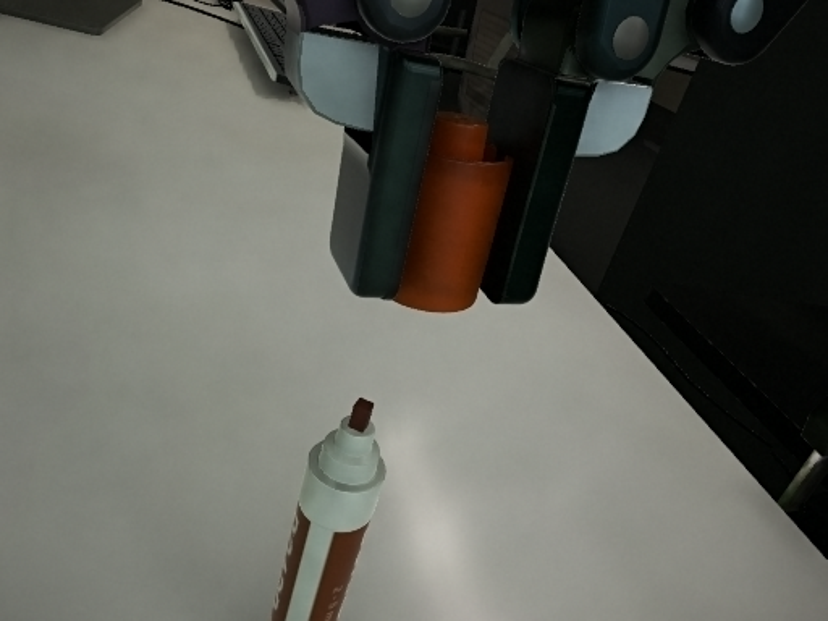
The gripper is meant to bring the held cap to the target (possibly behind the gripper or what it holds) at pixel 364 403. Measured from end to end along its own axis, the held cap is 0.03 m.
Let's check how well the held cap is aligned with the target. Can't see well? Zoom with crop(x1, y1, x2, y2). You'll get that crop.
crop(190, 0, 700, 510)
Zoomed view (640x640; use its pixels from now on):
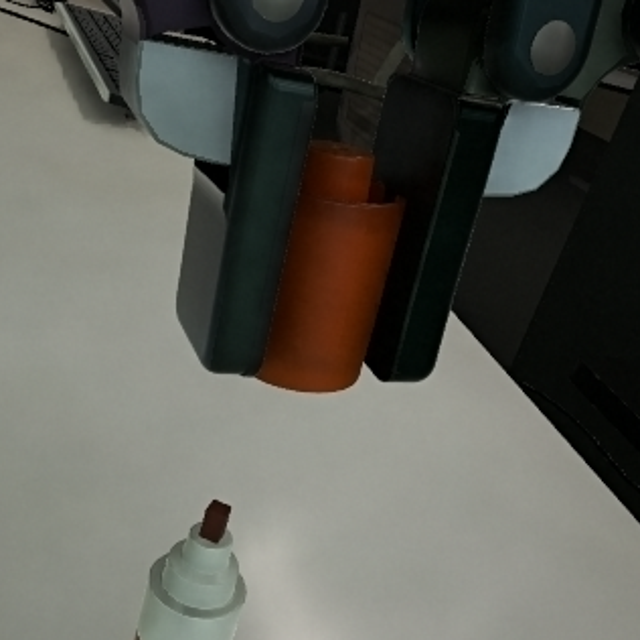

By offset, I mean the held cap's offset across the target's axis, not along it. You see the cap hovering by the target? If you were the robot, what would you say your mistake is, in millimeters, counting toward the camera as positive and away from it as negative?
+9 mm

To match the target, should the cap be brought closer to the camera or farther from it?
Farther

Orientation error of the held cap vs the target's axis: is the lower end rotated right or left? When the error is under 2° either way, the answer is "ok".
right

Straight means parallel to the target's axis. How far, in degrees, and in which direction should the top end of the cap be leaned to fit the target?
5° to the right

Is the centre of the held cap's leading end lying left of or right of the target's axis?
right

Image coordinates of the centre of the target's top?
[219, 507]

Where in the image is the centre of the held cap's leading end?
[295, 364]

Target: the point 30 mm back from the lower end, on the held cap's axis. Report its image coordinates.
[338, 149]

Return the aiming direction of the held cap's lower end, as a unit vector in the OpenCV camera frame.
[-0.17, 0.89, 0.43]

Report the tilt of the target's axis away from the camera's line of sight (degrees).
54°

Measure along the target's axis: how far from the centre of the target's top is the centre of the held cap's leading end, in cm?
3.4 cm

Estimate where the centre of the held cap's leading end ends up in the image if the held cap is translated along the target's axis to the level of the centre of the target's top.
[239, 548]

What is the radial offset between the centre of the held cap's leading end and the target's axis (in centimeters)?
1.0 cm
